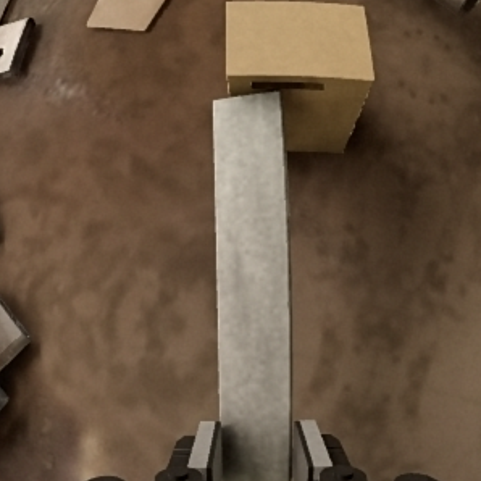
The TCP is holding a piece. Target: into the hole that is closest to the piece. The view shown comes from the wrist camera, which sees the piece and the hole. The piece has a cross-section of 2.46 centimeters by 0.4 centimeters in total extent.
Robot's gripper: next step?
Tilt the piece's tail end 3.3 degrees to the near side, pivoting on its leading end. Turn it 14.8 degrees clockwise, as seen from its tail end. Move the piece 14.2 mm right and 5.3 mm to the near side. Then guide it straight in.
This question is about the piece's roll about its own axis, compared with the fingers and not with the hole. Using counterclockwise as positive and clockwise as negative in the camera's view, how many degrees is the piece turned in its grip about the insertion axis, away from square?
+15.8°
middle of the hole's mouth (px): (288, 85)
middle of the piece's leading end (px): (247, 96)
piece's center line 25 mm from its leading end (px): (250, 161)
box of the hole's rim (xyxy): [250, 81, 326, 90]
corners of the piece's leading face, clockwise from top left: (212, 100), (280, 89), (283, 94), (216, 104)
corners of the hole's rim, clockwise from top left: (250, 81), (326, 83), (324, 90), (251, 88)
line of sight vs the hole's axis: 58.3 degrees
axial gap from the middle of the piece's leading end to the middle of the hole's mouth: 1.6 mm
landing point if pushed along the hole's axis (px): (247, 93)
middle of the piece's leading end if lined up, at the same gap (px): (288, 89)
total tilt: 3.6 degrees
